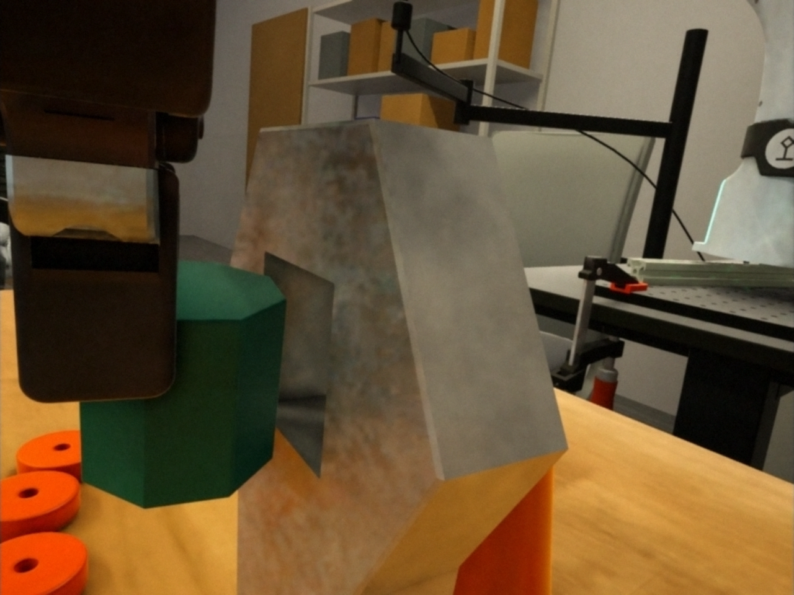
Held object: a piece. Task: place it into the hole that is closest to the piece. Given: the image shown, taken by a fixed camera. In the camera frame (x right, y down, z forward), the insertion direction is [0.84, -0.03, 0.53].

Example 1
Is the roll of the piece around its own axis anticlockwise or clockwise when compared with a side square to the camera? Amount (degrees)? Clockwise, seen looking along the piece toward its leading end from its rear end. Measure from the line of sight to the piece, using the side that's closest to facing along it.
27° clockwise

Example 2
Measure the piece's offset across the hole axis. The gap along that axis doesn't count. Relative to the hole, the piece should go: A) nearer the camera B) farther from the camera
A

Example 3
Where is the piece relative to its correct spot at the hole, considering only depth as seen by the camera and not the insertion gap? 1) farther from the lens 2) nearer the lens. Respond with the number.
1

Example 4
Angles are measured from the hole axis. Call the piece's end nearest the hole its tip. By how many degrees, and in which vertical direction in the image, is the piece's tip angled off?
2° down

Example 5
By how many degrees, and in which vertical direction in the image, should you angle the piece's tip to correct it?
2° up

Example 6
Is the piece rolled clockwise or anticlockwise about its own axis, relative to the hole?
Clockwise

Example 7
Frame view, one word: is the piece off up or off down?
down

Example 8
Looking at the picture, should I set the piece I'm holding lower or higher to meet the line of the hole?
higher

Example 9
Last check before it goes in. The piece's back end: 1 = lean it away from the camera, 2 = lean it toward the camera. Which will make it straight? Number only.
2

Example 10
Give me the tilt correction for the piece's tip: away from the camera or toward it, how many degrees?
Away from the camera, 6°

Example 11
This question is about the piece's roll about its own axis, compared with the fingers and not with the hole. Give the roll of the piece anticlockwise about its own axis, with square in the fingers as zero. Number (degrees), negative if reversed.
-6

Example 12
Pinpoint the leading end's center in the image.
(272, 367)

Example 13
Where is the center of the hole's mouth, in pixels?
(289, 354)

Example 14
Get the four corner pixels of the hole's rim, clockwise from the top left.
(264, 250), (334, 283), (320, 480), (257, 404)

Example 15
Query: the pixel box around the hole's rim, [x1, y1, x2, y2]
[257, 250, 334, 480]

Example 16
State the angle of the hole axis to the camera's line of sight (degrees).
69

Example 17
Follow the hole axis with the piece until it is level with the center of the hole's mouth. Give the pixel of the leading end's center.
(288, 365)

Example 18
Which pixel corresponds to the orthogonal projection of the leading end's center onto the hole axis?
(273, 355)
